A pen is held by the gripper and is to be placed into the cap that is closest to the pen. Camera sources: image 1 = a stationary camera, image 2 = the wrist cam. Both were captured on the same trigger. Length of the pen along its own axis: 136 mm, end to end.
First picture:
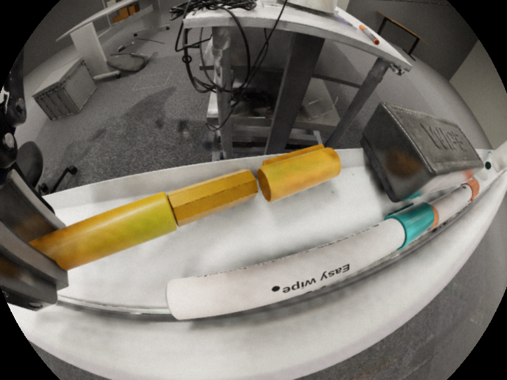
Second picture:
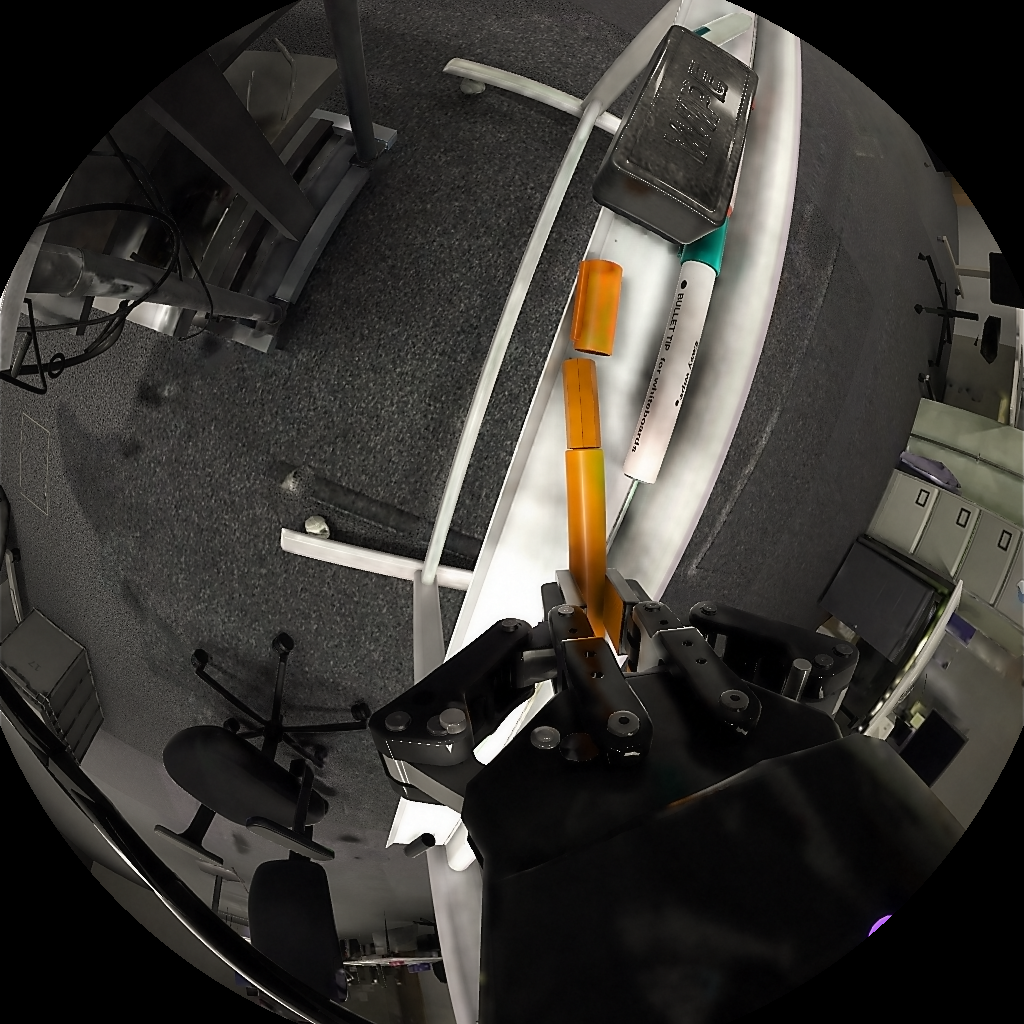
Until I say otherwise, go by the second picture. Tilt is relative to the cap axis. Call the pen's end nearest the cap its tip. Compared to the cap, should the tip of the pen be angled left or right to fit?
Right.

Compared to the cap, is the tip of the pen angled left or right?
Left.

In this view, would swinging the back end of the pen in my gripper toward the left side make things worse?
No

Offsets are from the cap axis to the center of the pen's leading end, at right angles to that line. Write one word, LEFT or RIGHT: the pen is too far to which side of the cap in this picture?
LEFT

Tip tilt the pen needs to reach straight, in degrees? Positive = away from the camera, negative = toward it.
-12°

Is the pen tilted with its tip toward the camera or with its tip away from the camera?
It's tilted 12° with its tip away from the camera.

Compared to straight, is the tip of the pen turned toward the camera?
No
